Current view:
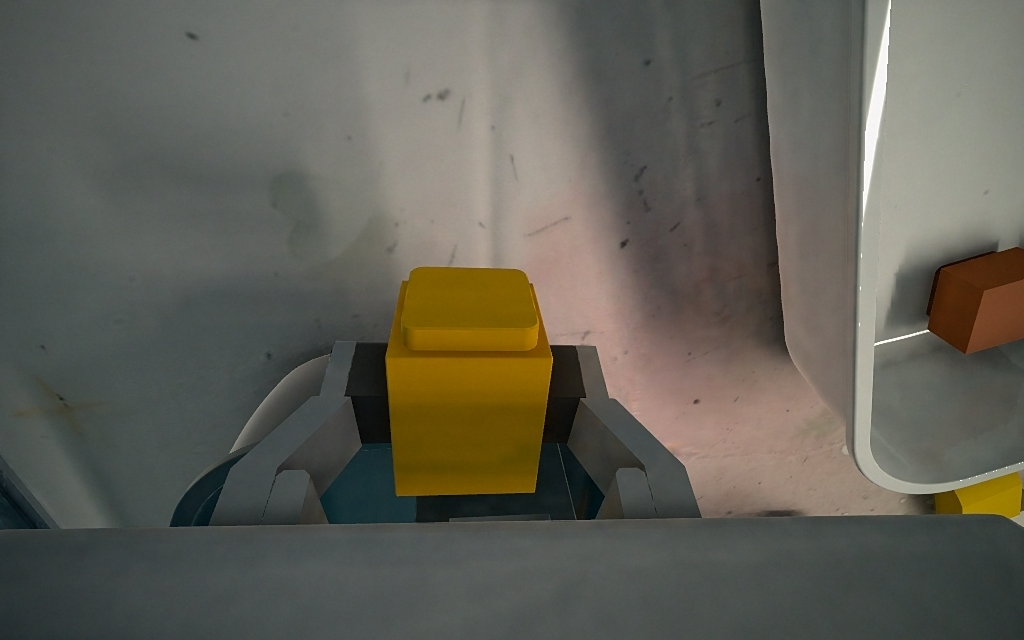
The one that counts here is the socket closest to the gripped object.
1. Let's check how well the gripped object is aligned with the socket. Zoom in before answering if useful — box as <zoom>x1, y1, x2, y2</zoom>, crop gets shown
<zoom>230, 80, 790, 640</zoom>
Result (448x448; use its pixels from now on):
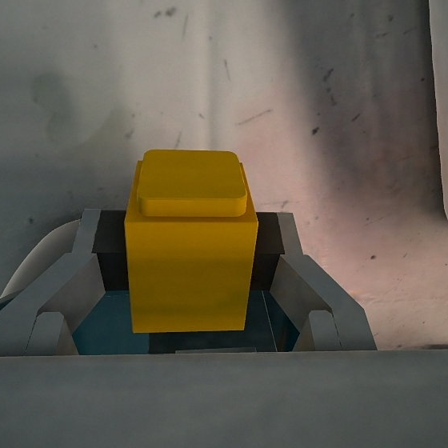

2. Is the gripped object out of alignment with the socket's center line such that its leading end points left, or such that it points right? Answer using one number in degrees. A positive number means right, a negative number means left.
-1

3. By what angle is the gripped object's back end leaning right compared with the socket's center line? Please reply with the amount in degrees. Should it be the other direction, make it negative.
1

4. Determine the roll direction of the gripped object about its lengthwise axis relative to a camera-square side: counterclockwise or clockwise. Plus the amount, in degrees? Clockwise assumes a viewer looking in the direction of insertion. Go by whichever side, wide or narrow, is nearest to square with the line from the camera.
2° counterclockwise

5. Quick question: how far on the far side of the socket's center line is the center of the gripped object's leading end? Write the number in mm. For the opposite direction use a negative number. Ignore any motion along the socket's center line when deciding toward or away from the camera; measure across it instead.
2.4

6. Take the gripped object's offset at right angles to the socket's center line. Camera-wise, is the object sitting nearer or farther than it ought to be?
farther
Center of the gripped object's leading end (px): (188, 291)
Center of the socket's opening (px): (219, 386)
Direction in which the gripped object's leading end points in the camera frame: [-0.07, 0.85, 0.52]
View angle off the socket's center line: 33°
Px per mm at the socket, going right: 2.7

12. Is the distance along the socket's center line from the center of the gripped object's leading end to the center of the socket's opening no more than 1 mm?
No
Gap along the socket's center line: 45.8 mm
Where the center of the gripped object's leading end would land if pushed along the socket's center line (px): (187, 379)
